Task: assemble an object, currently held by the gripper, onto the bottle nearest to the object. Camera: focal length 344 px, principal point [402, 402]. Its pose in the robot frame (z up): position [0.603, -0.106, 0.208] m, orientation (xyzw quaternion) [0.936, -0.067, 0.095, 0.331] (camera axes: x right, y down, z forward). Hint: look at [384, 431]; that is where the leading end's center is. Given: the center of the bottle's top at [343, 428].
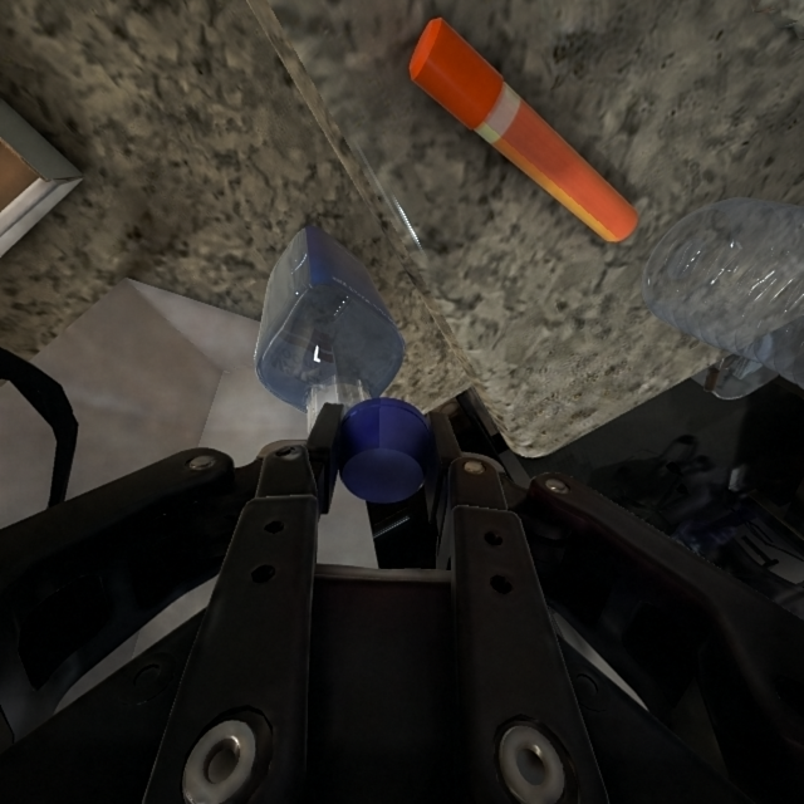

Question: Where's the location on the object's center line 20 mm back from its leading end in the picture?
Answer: [382, 474]
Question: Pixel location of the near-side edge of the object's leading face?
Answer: [379, 395]
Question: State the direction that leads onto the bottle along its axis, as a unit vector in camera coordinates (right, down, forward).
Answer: [-0.22, -0.61, 0.76]
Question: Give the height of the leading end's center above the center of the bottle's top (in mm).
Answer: 9.0 mm
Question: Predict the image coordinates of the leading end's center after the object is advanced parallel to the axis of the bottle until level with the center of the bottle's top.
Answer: [380, 415]
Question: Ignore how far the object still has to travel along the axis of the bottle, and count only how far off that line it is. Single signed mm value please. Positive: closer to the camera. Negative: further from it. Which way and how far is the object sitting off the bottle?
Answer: 2.6
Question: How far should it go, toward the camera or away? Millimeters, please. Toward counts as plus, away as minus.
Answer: -2.6 mm
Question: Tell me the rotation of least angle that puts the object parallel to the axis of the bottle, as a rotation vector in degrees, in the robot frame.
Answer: [3, 12, 0]
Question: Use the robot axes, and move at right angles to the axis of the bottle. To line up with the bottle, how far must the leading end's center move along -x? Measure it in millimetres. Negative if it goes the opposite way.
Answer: 14.5
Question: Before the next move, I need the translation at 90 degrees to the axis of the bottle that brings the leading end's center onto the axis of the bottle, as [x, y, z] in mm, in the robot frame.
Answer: [-14.5, -2.8, 0.0]
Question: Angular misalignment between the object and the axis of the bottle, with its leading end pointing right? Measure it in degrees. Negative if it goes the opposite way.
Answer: 12
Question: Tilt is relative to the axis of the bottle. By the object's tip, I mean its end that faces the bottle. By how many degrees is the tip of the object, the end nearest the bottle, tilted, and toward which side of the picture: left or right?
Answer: 12° to the right
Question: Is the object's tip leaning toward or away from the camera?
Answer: It's leaning away from the camera.
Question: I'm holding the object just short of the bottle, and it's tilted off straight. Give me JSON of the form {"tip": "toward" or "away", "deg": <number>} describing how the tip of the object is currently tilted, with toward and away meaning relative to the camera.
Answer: {"tip": "away", "deg": 3}
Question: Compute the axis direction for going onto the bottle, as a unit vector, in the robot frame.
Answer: [0.00, 0.00, -1.00]
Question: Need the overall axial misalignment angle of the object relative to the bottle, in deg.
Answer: 12°
